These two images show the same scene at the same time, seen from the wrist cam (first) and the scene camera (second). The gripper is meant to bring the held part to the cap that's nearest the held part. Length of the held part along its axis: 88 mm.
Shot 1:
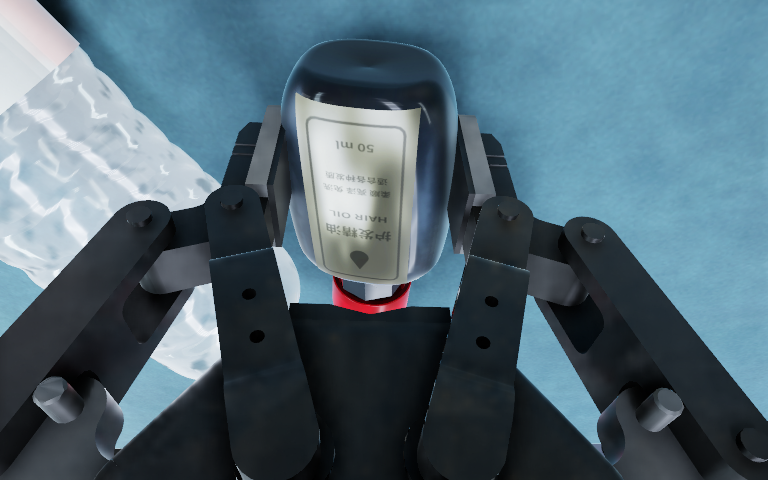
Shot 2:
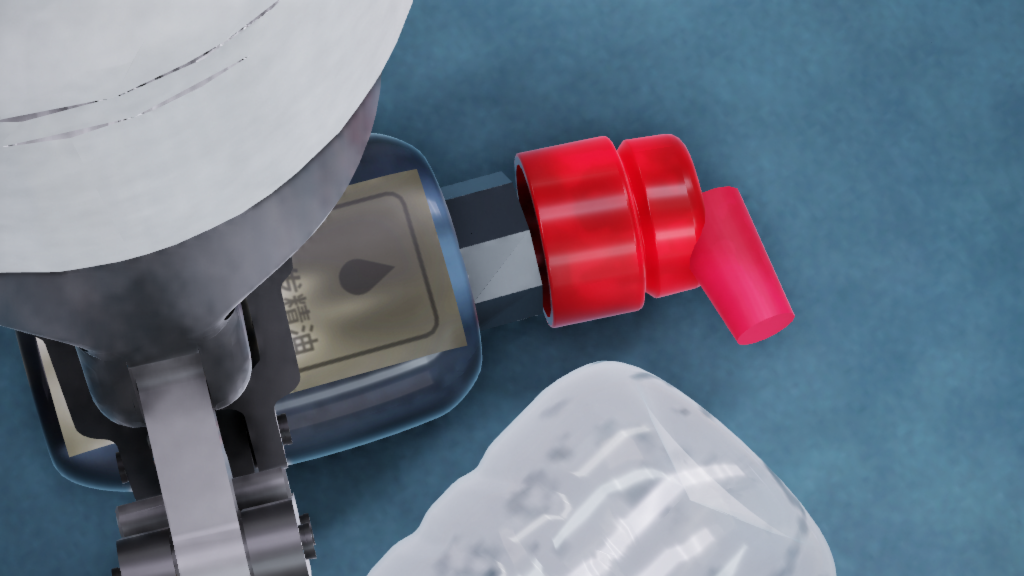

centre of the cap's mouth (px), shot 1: [372, 272]
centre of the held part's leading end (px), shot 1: [371, 273]
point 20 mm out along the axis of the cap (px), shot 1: [376, 238]
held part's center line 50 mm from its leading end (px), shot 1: [370, 176]
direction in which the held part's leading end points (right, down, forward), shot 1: [-0.01, 0.65, 0.76]
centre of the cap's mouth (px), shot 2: [533, 241]
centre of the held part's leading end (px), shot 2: [522, 242]
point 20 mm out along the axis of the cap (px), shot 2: [422, 263]
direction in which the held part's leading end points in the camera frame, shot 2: [0.96, -0.26, 0.13]
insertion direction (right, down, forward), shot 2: [0.98, -0.20, 0.09]
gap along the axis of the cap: 2 mm
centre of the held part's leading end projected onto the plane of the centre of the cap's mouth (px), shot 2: [534, 239]
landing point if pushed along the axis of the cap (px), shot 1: [371, 276]
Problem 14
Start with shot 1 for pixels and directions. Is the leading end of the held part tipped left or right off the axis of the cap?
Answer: right
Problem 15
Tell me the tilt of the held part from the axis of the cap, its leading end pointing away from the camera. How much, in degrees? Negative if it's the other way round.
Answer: 2
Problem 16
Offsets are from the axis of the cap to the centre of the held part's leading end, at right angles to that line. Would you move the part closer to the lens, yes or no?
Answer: No
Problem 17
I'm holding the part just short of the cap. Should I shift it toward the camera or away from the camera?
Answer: I should shift it away from the camera.
